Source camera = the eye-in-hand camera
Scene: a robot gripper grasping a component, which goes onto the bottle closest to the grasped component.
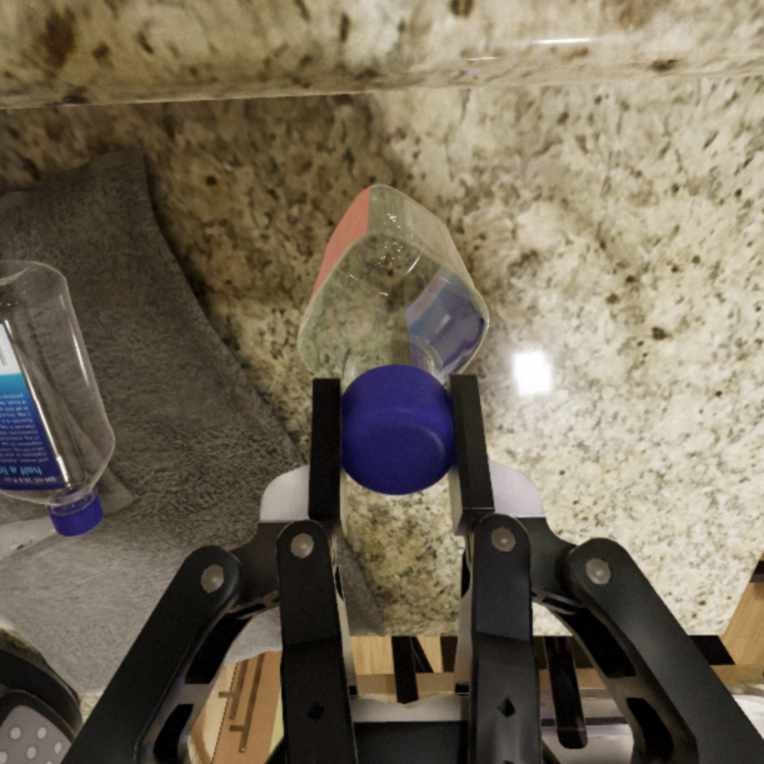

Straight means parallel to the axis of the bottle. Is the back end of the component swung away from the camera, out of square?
Yes
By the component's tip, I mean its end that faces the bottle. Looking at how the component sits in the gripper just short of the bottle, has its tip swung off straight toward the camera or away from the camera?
Its tip has swung 3.1° toward the camera.
